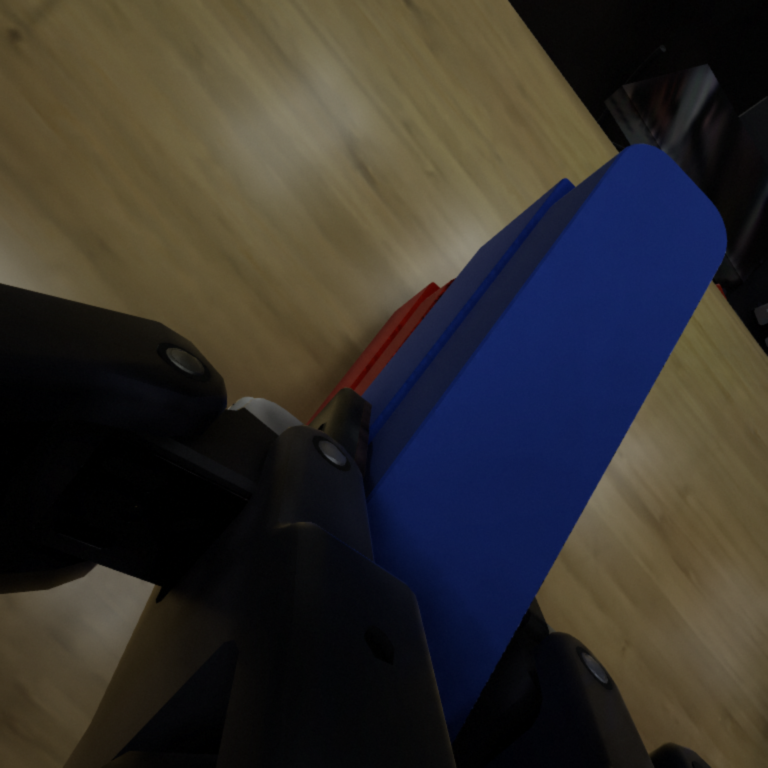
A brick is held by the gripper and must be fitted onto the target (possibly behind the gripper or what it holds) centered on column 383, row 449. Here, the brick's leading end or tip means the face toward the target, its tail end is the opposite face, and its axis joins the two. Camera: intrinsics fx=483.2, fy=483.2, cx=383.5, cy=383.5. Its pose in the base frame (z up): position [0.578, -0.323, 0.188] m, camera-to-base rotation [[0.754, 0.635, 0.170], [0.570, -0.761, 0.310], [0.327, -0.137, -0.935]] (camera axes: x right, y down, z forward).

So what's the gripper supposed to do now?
It's lined up and straight, so guide it straight on.
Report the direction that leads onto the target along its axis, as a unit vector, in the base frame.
[0.00, 0.00, -1.00]
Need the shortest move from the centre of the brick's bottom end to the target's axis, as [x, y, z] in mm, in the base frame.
[0.4, -0.3, 0.0]
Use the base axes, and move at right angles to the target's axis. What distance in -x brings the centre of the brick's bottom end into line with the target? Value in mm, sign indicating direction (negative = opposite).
-0.4
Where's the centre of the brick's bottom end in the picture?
(396,447)
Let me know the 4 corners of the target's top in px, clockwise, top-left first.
(460,264), (524,324), (284,686), (188,622)
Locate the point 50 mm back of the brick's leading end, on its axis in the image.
(498,438)
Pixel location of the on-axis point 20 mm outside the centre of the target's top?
(410,448)
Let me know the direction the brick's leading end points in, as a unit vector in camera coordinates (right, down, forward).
[-0.31, 0.15, 0.94]
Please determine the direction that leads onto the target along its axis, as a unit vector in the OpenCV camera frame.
[-0.33, 0.14, 0.94]
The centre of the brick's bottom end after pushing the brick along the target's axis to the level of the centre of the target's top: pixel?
(382,447)
